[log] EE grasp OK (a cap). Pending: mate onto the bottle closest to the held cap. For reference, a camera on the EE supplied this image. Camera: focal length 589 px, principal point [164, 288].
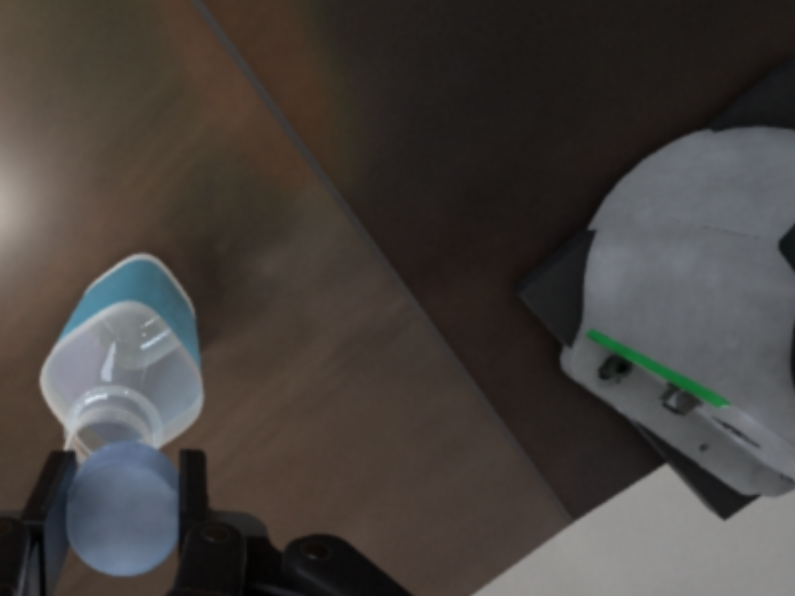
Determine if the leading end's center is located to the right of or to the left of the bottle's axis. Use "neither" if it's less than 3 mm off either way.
right
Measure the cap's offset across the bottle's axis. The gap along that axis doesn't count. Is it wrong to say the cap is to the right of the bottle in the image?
No
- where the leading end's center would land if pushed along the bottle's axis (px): [131, 467]
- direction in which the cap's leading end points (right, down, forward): [0.02, -0.02, 1.00]
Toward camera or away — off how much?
1.5 mm away from the camera.
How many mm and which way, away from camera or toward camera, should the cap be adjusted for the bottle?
1.5 mm toward the camera.
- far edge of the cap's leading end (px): [117, 550]
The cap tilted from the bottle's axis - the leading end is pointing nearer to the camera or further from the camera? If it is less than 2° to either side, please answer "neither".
further
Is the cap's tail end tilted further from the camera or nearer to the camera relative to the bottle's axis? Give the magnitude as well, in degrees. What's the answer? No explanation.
nearer, 14°
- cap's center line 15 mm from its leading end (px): [122, 517]
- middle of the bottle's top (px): [107, 458]
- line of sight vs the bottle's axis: 32°
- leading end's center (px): [127, 495]
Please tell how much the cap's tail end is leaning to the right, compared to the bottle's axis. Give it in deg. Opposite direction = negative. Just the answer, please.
-2
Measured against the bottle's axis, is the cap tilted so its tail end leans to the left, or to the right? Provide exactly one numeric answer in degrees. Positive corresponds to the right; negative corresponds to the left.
-2
